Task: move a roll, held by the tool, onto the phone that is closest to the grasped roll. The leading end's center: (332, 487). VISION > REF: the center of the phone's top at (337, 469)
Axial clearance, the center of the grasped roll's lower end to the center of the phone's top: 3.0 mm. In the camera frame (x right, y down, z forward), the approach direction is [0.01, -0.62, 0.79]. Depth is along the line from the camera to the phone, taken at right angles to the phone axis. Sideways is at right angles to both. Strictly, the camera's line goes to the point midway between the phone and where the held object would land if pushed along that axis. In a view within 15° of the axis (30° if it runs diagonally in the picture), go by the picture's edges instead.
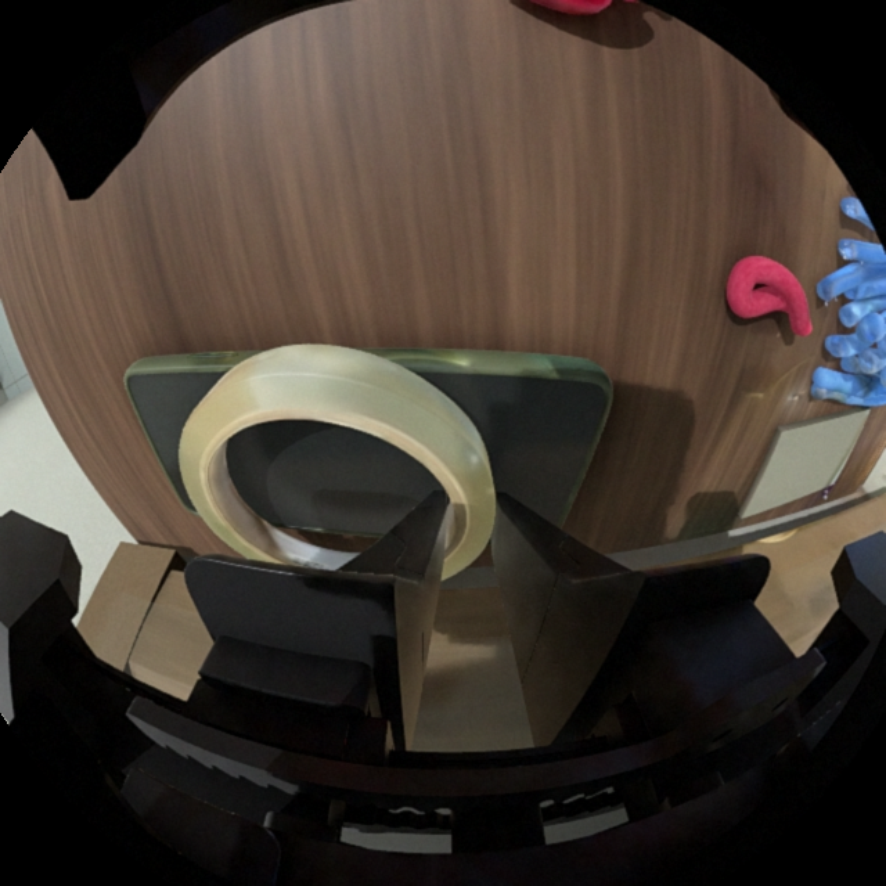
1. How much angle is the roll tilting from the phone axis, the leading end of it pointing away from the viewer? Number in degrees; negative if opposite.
-1
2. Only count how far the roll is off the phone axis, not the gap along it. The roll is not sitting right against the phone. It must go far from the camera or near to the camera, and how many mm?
Near to the camera, by 5.9 mm.
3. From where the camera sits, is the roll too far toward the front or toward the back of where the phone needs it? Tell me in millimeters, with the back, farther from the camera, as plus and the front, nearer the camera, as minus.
+5.9 mm
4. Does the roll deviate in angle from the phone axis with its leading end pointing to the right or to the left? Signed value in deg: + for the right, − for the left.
-1
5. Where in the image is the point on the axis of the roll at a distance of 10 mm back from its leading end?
(325, 510)
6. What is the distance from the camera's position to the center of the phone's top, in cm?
11.7 cm
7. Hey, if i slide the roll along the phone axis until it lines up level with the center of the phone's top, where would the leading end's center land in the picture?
(334, 480)
